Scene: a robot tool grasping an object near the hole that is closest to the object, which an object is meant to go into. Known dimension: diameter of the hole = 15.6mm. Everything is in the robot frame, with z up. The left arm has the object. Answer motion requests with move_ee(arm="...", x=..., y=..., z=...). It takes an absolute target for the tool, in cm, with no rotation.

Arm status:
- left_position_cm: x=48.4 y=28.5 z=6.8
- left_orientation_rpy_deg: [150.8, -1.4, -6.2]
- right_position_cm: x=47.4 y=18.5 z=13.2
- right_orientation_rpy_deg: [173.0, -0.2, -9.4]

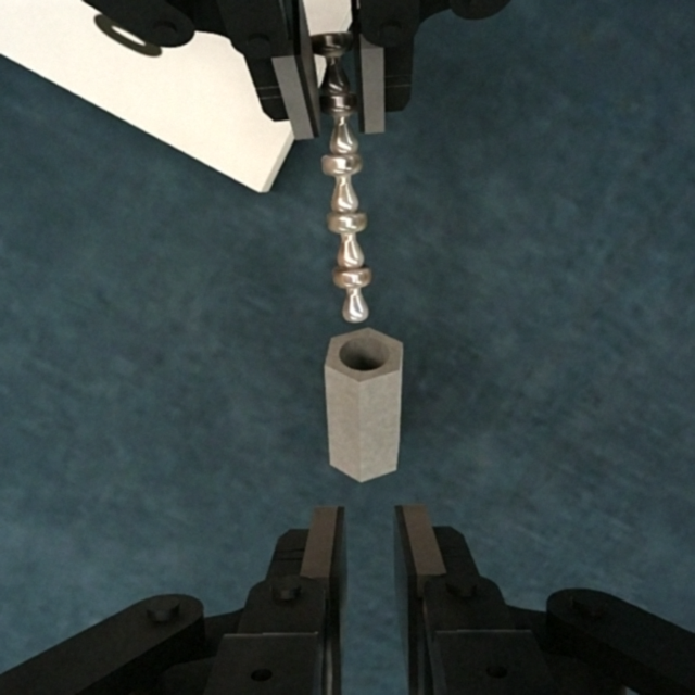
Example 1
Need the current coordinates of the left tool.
x=48.4 y=28.5 z=6.8
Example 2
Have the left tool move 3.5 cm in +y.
move_ee(arm="left", x=48.4, y=32.0, z=6.8)
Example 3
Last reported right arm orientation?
[173.0, -0.2, -9.4]
